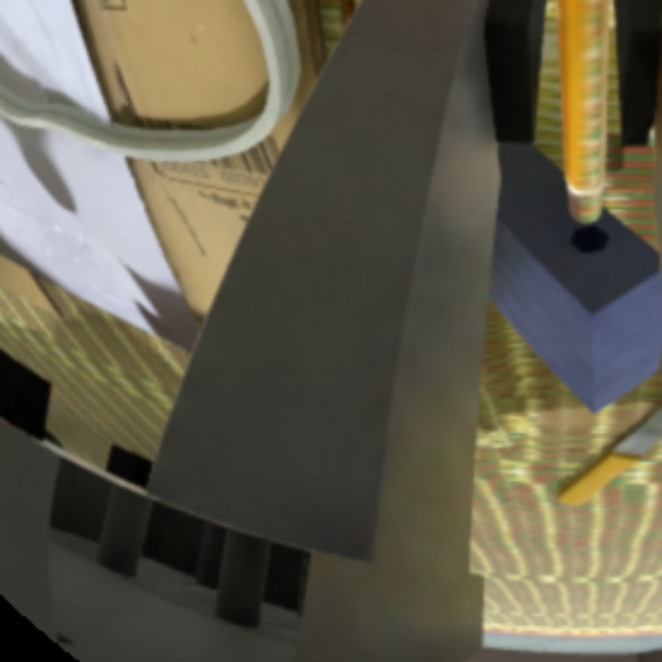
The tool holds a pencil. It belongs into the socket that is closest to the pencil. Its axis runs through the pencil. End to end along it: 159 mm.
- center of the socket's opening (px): (589, 239)
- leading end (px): (585, 211)
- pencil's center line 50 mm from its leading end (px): (583, 42)
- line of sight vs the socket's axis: 41.4°
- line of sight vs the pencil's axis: 31.6°
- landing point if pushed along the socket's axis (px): (586, 246)
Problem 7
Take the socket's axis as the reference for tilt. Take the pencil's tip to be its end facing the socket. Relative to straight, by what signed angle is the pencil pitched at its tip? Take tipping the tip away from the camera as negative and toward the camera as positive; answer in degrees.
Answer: -12.4°
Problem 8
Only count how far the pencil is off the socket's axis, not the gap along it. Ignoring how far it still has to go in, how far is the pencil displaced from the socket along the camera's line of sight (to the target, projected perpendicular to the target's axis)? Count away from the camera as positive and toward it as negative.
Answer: -2.1 mm
